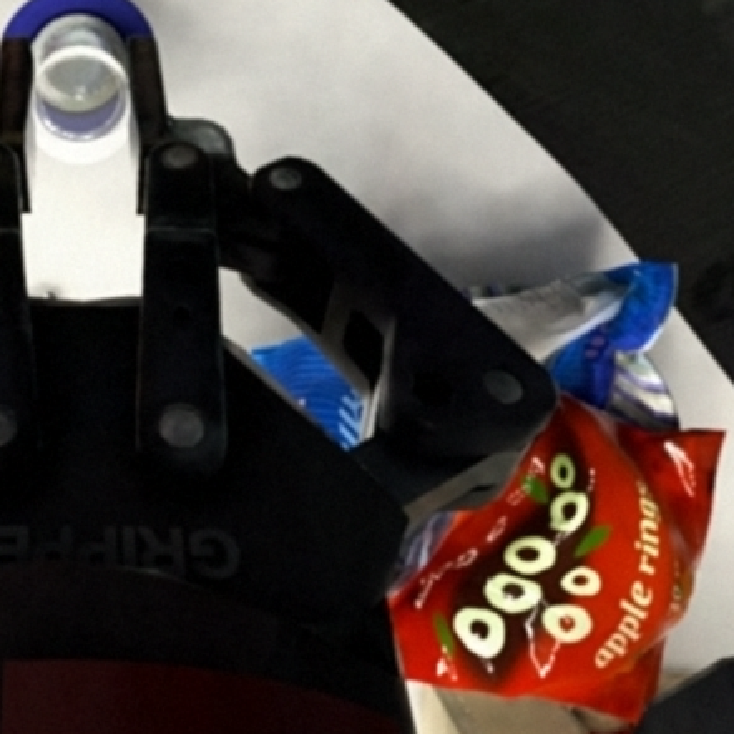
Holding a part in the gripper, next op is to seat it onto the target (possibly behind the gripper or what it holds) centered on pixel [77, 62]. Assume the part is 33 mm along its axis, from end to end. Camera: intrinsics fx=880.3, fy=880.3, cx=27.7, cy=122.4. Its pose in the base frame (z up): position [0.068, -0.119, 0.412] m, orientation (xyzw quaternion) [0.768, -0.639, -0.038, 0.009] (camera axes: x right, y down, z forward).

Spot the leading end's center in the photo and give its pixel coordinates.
(80, 109)
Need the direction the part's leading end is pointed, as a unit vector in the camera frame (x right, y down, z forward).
[0.06, 0.09, 0.99]
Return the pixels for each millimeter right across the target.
4.0
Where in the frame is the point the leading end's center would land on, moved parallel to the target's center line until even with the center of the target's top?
(80, 108)
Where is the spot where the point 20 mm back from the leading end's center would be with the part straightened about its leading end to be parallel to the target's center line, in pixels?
(81, 113)
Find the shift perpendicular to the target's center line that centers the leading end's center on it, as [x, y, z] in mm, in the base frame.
[11.3, 2.7, 0.0]
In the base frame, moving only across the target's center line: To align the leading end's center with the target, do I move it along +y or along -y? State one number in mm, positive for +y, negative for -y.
2.7
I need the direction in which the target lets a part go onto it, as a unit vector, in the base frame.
[0.00, 0.00, -1.00]
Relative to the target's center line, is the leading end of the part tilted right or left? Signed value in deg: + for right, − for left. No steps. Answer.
1
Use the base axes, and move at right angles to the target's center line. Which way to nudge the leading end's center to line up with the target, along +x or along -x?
+x
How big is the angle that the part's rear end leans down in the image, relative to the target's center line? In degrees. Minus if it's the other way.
-8
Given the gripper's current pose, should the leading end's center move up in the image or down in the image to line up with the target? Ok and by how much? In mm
11.6 mm up
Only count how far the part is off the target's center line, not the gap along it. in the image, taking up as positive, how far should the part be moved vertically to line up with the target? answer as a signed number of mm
+11.6 mm
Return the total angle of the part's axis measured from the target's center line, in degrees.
8
